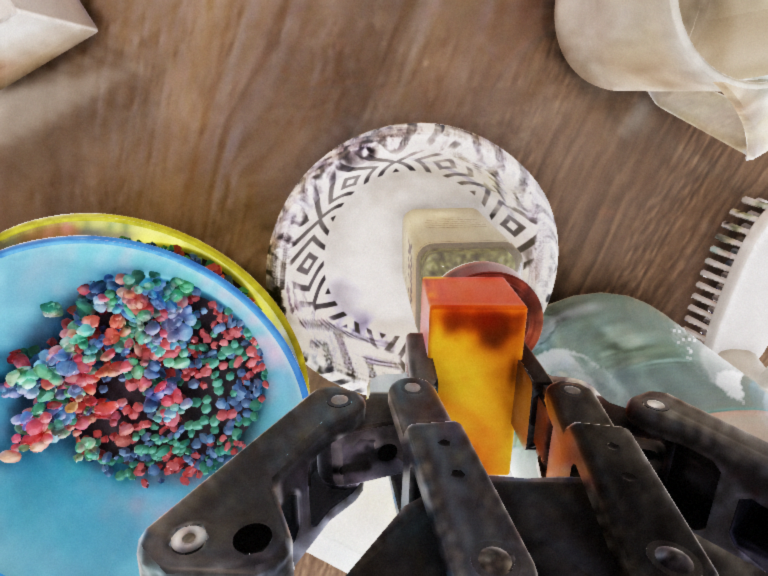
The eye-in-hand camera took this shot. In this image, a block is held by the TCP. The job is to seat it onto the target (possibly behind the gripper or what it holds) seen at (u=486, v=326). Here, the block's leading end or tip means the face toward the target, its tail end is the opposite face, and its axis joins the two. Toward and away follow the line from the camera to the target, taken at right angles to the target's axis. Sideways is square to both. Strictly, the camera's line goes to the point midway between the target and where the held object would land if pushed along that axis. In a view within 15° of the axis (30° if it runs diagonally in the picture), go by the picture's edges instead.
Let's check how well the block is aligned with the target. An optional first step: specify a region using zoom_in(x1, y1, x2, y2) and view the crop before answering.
zoom_in(310, 170, 580, 440)
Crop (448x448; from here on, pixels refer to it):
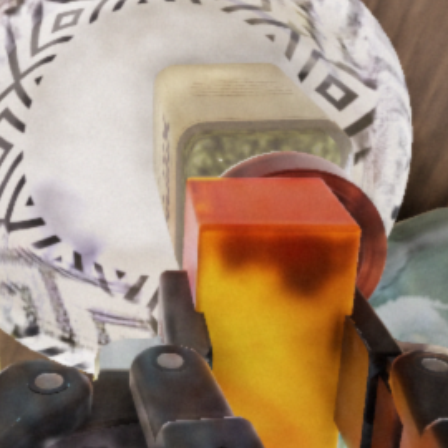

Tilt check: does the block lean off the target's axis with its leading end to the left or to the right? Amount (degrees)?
1° right

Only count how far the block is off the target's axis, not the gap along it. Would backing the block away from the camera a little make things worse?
Yes

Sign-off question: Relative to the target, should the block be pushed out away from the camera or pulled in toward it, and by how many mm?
In toward the camera, 1 mm

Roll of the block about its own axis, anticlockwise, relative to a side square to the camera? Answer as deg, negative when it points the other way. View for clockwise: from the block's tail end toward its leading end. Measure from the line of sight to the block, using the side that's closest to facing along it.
-20

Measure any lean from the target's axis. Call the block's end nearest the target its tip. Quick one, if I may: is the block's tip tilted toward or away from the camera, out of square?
Away

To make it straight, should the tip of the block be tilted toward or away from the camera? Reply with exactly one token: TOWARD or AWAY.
TOWARD

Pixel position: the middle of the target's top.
[292, 260]

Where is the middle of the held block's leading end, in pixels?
[246, 305]

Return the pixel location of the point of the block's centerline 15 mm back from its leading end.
[257, 338]

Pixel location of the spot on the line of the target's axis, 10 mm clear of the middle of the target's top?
[303, 281]

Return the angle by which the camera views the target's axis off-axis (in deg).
30

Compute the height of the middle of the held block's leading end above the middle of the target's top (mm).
8

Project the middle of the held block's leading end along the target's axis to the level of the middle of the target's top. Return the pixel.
[239, 287]

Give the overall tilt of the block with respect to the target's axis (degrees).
4
